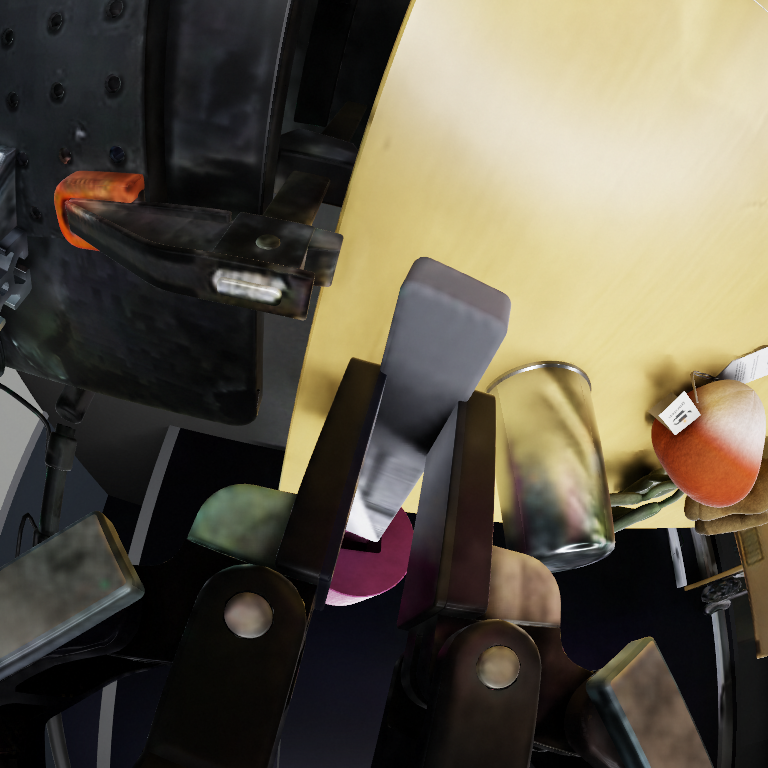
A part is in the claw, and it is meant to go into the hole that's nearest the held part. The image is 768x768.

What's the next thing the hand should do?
Swing the part's rear end 7° right and 2° up in the image, pivoting on its leading end. Twist it 16° counterclockwise, as seen from its rear end. Shift the part 1 mm left and 4 mm down in the image. Then guide it straight in.
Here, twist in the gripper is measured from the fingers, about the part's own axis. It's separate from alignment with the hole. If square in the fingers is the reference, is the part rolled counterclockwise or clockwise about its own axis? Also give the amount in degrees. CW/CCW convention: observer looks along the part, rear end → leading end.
7° clockwise
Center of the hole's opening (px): (358, 538)
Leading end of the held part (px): (362, 527)
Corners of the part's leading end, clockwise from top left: (347, 512), (383, 526), (376, 543), (340, 529)
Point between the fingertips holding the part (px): (411, 413)
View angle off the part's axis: 15°
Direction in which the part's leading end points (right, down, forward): [-0.16, 0.57, 0.80]
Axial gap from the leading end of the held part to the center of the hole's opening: 1 mm
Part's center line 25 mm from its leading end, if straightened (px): (378, 508)
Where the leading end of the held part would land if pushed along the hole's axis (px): (361, 528)
